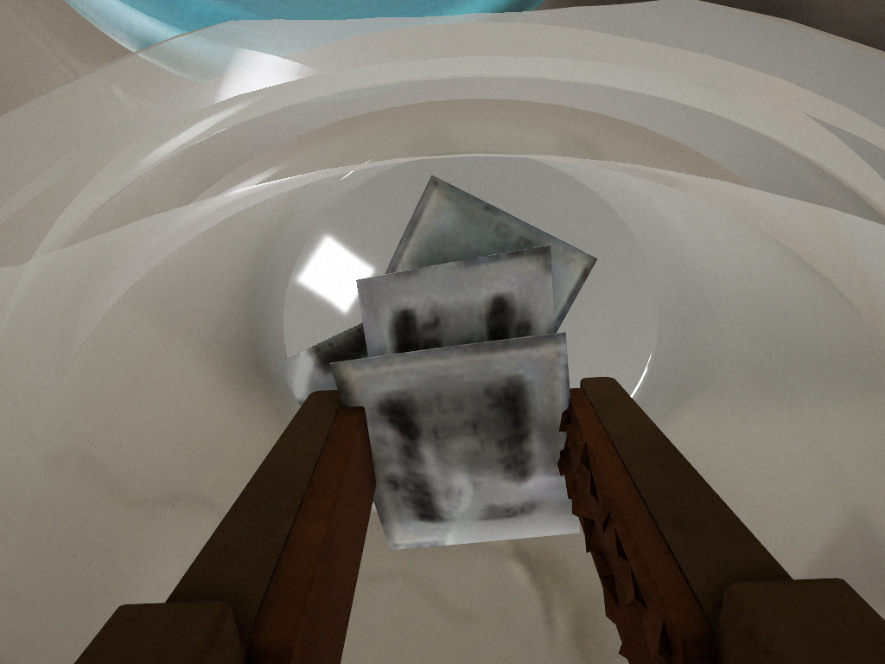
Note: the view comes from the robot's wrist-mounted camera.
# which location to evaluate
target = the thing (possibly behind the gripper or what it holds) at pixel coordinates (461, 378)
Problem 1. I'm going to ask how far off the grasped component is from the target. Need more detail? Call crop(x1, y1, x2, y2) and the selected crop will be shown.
crop(300, 220, 640, 560)
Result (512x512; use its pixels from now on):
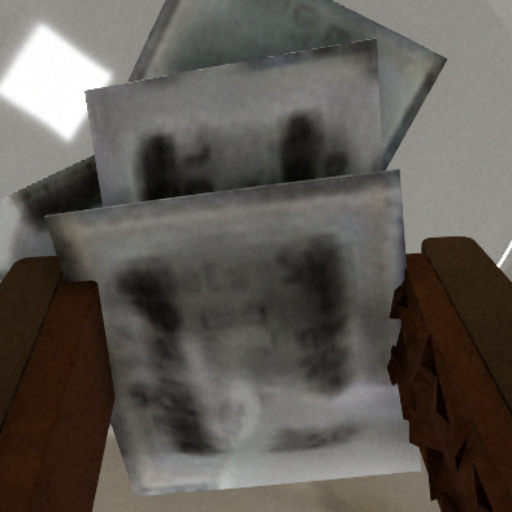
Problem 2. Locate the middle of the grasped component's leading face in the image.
[248, 339]
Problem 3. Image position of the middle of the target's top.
[242, 238]
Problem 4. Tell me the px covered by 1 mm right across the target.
11.0
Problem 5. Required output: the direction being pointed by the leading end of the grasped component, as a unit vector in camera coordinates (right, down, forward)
[0.01, -0.44, 0.90]
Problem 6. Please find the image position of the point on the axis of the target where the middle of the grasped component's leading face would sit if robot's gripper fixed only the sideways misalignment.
[243, 270]
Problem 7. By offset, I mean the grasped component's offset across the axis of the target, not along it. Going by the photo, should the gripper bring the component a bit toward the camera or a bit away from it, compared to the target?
A bit toward the camera, 6.5 mm.
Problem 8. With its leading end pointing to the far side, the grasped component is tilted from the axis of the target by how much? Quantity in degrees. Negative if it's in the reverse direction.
-8
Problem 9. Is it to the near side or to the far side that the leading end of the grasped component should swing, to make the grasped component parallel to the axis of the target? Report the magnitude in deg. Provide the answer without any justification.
8° to the far side
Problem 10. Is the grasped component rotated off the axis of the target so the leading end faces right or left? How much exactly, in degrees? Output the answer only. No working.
1° left
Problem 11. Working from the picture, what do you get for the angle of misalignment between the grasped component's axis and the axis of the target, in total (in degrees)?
8
